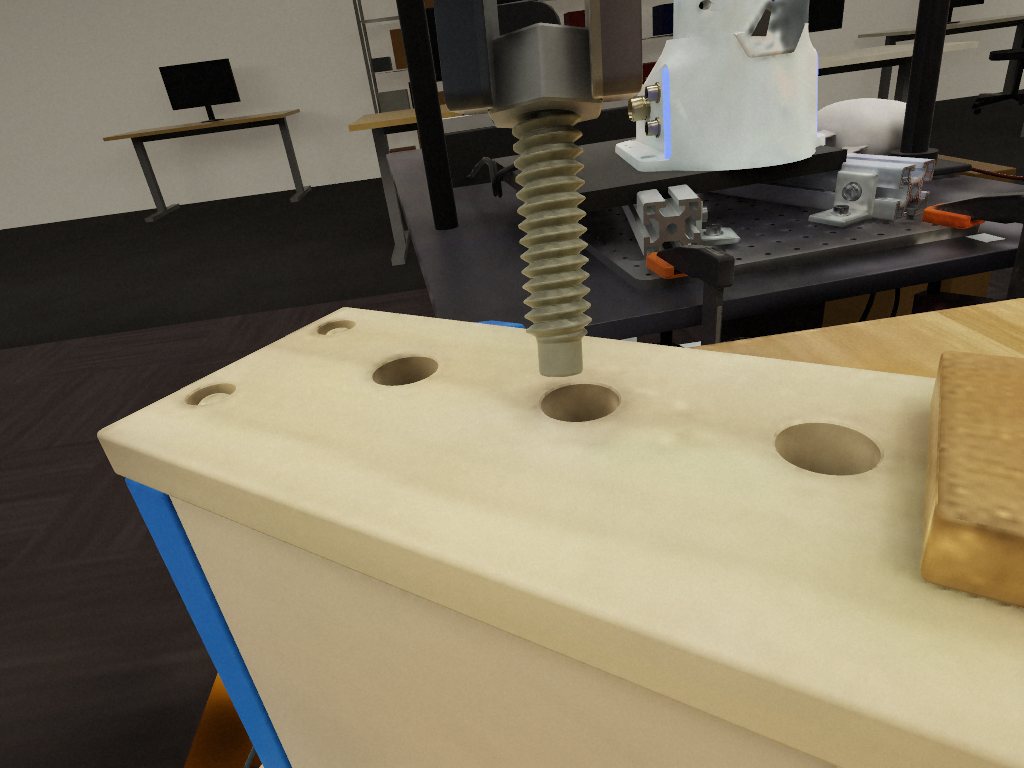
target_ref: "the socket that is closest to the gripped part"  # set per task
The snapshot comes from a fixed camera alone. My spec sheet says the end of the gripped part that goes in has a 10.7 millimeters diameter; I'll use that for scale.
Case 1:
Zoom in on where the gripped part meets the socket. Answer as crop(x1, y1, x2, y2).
crop(350, 50, 810, 510)
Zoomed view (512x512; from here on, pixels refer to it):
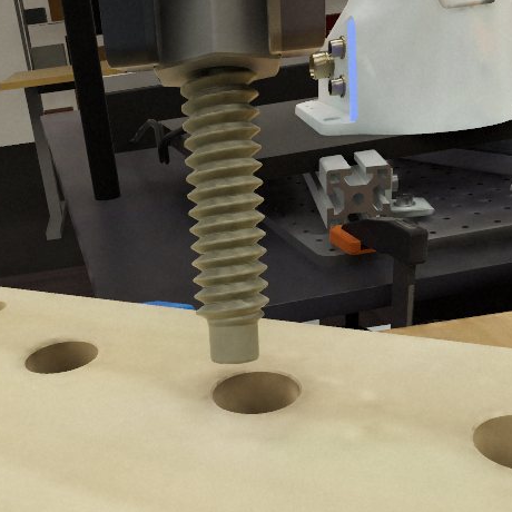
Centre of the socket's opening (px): (255, 390)
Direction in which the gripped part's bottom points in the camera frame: [0.07, 0.98, 0.17]
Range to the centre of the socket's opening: 11.4 cm
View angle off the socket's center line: 61°
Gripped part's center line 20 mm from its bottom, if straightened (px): (223, 231)
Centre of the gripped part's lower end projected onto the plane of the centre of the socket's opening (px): (239, 404)

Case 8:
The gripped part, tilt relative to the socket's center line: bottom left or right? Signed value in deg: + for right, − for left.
-1

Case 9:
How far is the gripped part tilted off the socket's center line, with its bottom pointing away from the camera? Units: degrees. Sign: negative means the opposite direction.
-17

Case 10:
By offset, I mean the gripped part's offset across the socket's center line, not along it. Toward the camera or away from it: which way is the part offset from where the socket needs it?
Toward

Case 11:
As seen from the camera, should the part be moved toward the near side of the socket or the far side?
far

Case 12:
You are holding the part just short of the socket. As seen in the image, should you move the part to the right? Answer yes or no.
Yes

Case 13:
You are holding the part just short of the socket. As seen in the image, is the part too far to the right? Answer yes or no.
No
